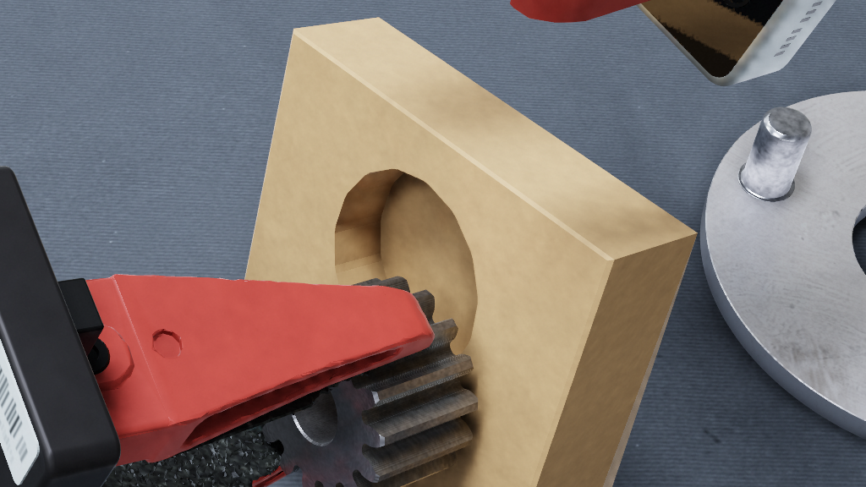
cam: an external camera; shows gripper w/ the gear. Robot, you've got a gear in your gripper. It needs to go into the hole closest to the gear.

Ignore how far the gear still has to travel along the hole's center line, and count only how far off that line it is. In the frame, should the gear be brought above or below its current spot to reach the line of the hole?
Above

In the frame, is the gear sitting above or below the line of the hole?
Below
